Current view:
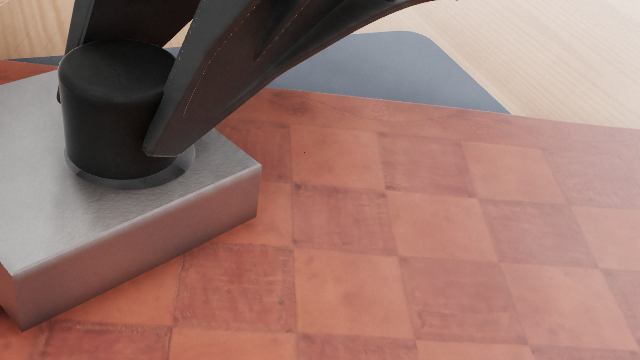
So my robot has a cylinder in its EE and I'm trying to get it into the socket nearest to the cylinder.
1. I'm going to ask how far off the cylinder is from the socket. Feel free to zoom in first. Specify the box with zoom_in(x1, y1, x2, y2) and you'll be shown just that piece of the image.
zoom_in(0, 30, 230, 260)
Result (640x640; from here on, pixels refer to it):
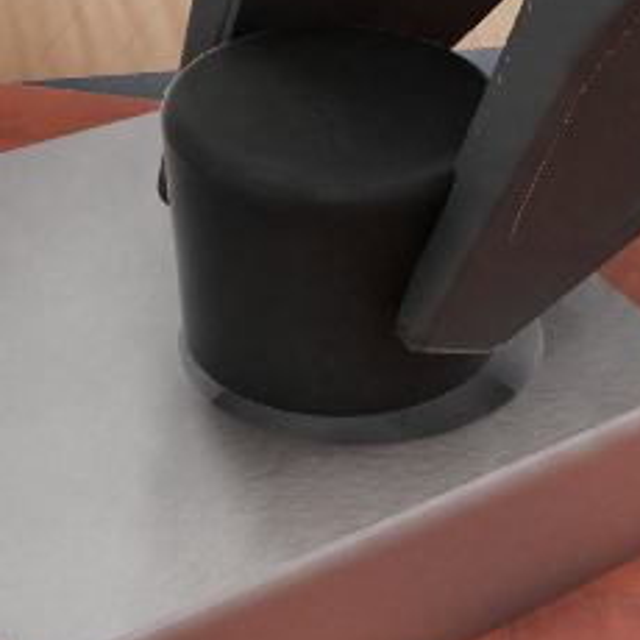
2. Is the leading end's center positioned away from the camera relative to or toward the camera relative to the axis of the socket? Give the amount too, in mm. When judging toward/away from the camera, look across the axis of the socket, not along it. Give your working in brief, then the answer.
Leading end at (346, 324), socket at (364, 334)
Gap along the axis ≈ 2.0 mm
Pushed straight in, it lands at (346, 341)
Its miss has a component of 6.4 px toward the camera
Scale that way ≈ 6.24 px/mm
Offset = 6.4 / 6.24 = 1.0 mm
Answer: 1.0 mm toward
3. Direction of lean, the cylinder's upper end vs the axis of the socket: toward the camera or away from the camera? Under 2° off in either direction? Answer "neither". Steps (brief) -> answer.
If it were straight, the cylinder would be seen about 54° from end-on
It's seen about 54° from end-on
Its upper end leans 54 - 54 = 0°
Answer: neither
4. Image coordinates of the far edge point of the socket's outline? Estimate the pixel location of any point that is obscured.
(360, 237)
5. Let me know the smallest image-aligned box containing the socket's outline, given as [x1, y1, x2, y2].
[177, 238, 542, 445]
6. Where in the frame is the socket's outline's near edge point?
(368, 445)
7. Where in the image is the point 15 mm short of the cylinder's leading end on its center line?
(341, 187)
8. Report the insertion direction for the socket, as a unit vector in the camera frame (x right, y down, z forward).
[-0.14, 0.78, 0.60]
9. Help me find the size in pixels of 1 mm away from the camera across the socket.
6.2
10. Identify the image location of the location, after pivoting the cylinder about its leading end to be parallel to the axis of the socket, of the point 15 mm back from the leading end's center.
(341, 187)
